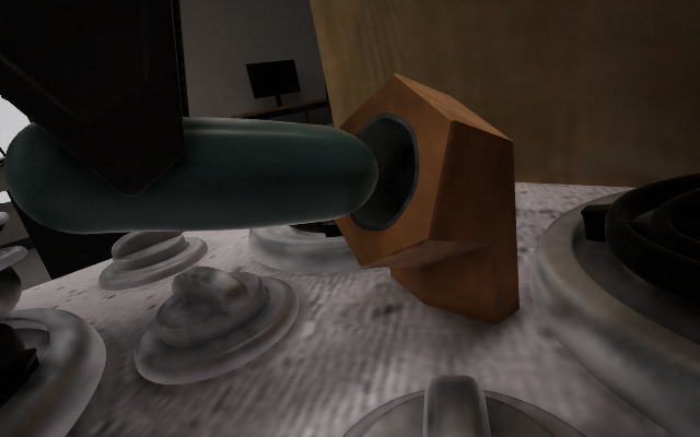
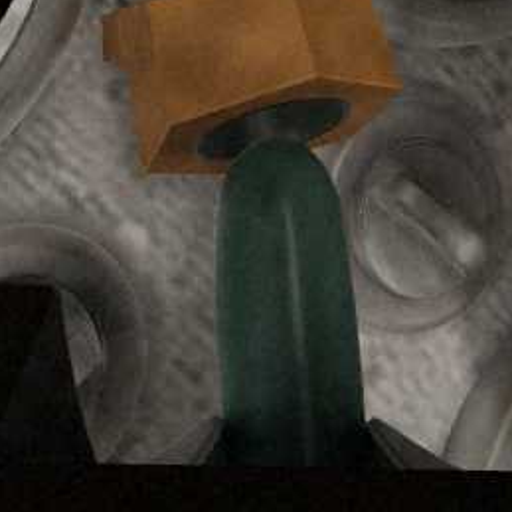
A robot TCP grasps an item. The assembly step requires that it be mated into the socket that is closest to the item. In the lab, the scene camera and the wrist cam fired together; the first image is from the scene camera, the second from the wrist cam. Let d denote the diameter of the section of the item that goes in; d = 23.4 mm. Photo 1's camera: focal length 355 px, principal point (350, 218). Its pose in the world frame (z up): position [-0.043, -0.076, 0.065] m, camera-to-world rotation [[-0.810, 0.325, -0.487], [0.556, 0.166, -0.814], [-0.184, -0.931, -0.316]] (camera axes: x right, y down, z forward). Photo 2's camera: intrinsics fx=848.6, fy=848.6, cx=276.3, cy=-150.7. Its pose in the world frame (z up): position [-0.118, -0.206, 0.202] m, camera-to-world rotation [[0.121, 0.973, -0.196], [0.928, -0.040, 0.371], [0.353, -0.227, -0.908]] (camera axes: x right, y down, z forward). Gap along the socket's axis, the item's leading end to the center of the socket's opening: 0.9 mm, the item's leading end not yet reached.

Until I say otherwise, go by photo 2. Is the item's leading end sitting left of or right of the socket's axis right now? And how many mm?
Left, 0.1 mm

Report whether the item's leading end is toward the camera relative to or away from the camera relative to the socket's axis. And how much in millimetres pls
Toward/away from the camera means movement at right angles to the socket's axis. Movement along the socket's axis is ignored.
Away, 0.2 mm

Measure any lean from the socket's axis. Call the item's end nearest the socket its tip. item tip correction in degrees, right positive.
-10

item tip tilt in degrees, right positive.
10

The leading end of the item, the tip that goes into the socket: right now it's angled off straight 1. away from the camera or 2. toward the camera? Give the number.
2

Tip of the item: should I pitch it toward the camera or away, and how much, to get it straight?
Away, 6°
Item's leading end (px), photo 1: (373, 173)
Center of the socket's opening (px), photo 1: (376, 172)
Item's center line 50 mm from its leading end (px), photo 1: (155, 173)
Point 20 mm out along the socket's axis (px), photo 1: (309, 159)
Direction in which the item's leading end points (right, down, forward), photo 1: [0.90, -0.06, 0.44]
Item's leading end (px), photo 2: (273, 136)
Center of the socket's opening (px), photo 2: (272, 131)
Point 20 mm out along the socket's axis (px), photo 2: (301, 244)
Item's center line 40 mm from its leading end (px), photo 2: (292, 389)
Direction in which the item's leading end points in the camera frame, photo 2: [-0.08, -0.88, 0.46]
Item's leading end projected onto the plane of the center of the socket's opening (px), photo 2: (272, 131)
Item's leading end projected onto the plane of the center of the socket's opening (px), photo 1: (376, 173)
